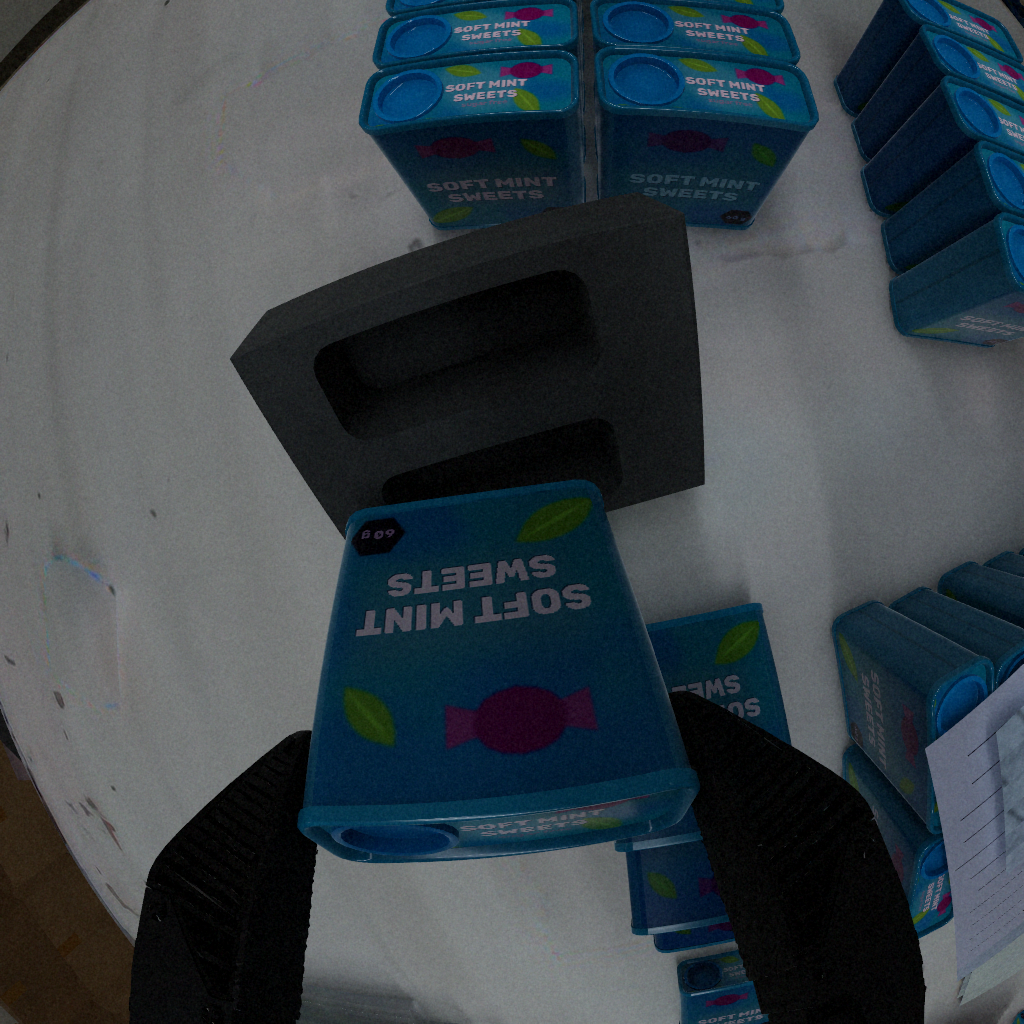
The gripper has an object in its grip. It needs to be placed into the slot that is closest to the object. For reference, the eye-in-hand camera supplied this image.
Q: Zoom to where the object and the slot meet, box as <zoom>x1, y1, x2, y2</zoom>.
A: <zoom>140, 190, 730, 780</zoom>
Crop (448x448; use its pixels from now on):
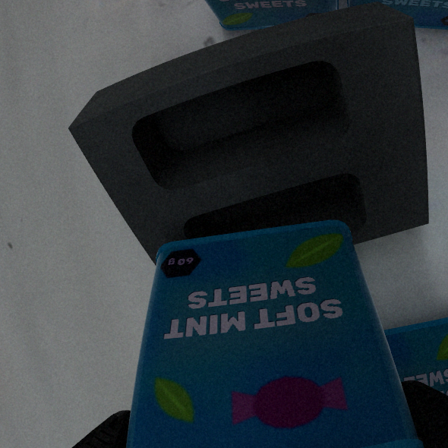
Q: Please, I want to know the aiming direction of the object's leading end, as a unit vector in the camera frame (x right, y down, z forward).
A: [-0.10, -0.63, 0.77]
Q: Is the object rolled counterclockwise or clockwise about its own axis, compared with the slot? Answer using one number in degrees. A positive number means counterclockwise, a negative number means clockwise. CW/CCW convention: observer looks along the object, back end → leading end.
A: -10
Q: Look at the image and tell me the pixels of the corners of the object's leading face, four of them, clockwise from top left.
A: (151, 244), (350, 217), (349, 277), (174, 301)
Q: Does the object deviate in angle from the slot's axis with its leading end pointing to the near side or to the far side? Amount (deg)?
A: 4° to the far side
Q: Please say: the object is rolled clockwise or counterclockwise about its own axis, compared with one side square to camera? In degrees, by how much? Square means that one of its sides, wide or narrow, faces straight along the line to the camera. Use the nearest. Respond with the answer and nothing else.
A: 5° counterclockwise
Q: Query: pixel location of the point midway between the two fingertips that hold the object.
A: (263, 372)
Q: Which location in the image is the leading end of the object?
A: (255, 262)
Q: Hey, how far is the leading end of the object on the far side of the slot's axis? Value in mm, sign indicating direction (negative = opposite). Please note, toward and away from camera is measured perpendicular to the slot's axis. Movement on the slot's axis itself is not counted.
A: 2.5
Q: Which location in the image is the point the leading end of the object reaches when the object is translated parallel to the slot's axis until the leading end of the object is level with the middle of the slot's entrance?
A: (252, 232)
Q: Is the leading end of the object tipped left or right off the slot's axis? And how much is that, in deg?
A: 1° right
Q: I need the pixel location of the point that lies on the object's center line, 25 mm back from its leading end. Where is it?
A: (258, 304)
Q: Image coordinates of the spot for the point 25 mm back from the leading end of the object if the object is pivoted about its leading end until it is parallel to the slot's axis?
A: (259, 306)
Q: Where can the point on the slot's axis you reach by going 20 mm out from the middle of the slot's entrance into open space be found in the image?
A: (281, 254)
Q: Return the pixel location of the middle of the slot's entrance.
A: (276, 225)
